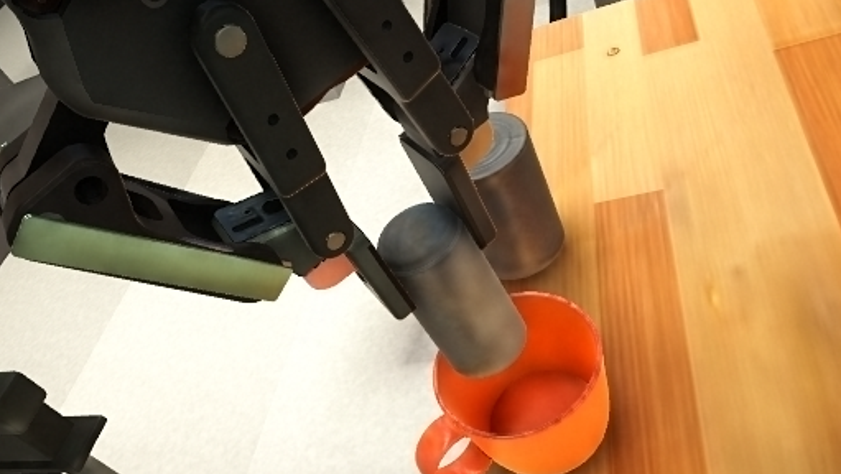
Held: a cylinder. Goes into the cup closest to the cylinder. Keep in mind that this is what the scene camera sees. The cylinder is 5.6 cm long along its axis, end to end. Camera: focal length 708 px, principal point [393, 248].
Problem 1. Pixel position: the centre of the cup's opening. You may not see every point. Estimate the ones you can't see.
[513, 359]
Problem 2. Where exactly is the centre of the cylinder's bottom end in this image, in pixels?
[487, 342]
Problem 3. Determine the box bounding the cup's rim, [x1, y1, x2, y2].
[437, 296, 595, 432]
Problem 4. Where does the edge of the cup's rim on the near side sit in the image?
[547, 422]
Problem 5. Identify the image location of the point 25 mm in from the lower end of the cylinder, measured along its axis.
[456, 296]
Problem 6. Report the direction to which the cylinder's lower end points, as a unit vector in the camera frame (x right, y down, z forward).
[0.46, 0.66, 0.60]
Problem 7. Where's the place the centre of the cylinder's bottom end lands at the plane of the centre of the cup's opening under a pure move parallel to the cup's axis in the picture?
[495, 358]
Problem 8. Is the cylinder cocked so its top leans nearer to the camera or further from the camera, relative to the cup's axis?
Further
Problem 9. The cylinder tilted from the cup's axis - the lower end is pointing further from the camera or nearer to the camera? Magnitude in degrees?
2° nearer
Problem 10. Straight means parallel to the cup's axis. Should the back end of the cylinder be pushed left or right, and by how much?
Right, 3°
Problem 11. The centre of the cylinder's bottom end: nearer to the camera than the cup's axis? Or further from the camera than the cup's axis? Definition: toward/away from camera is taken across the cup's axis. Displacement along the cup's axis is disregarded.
Further
